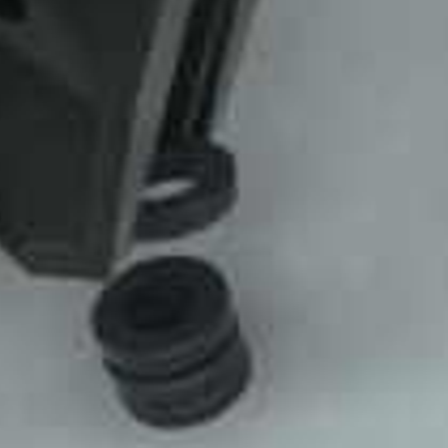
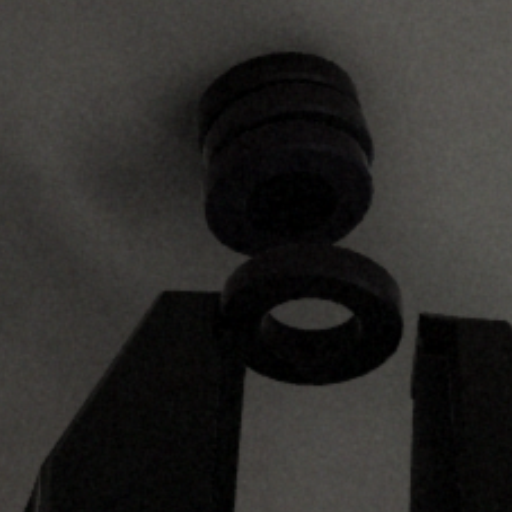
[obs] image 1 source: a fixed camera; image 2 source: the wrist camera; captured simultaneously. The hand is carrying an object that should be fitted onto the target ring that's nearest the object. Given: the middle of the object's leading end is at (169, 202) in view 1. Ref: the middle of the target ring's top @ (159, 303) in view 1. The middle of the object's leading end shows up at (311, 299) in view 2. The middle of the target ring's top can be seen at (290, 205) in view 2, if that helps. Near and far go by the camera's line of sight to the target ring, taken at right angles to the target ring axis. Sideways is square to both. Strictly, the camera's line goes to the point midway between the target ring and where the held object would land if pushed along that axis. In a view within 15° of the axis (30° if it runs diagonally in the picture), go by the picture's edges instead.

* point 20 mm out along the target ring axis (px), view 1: (74, 91)
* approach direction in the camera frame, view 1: [0.10, 0.68, 0.73]
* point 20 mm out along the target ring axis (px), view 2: (357, 496)
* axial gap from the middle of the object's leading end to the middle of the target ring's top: 9.6 mm
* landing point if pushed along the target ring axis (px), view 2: (281, 166)
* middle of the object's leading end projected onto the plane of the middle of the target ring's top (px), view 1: (206, 300)

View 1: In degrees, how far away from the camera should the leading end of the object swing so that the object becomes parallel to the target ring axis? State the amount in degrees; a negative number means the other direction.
+10

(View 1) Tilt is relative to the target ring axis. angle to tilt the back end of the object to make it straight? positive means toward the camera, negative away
+10°

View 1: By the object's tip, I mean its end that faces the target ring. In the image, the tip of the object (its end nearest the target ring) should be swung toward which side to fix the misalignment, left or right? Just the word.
right
